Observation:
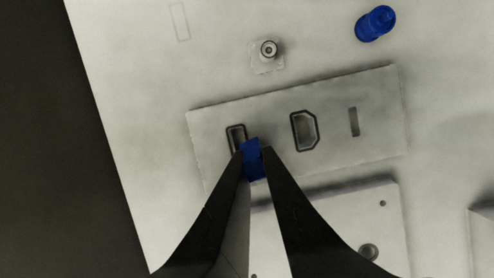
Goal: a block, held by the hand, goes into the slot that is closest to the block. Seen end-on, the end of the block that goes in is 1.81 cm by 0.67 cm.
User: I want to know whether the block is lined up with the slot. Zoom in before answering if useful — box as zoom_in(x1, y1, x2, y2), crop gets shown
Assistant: zoom_in(190, 100, 290, 200)
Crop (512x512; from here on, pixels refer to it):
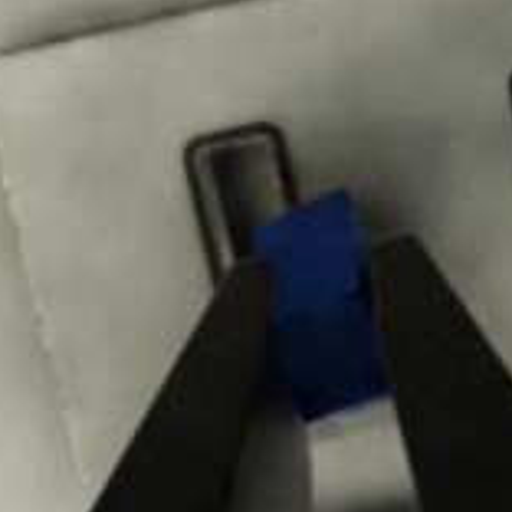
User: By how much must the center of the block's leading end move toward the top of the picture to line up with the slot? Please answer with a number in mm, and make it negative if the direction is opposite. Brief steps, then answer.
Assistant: Leading end at x=349, y=274, slot at x=253, y=232
Gap along the axis ≈ 3.0 mm
Pushed straight in, it lands at x=347, y=268
Its miss has a component of 36.2 px toward the bottom of the picture
Scale that way ≈ 9.06 px/mm
Offset = 36.2 / 9.06 = 4.0 mm
So: 4.0
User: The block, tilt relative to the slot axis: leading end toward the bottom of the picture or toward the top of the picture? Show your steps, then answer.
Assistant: Leading end at x=349, y=274
20 mm back along its center line: x=335, y=336
If it were straight, that would be at x=360, y=321
The difference has a component of 15.3 px toward the bottom of the picture
At about 10.8 px/mm, that's 15.3 / 10.8 = 1.4 mm
Its rear end leans asin(1.4 / 20) = 4° that way, so its leading end points toward the top of the picture
So: Up
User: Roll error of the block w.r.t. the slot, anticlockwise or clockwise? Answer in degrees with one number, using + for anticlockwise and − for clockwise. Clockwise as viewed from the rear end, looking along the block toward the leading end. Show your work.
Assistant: Across its leading end, its midline runs from x=320, y=286 to x=378, y=263
Matched to the slot, that would run from x=318, y=280 to x=380, y=268
So it's rolled about 11° anticlockwise
So: 11
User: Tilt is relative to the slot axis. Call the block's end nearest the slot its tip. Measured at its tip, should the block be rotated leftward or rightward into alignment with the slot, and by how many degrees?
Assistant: Leftward, 7°
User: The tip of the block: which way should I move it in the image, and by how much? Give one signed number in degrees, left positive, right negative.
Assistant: 7°
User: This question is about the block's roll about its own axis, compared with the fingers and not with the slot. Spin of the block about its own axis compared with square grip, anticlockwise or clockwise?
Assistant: Anticlockwise
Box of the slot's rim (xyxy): [198, 137, 306, 325]
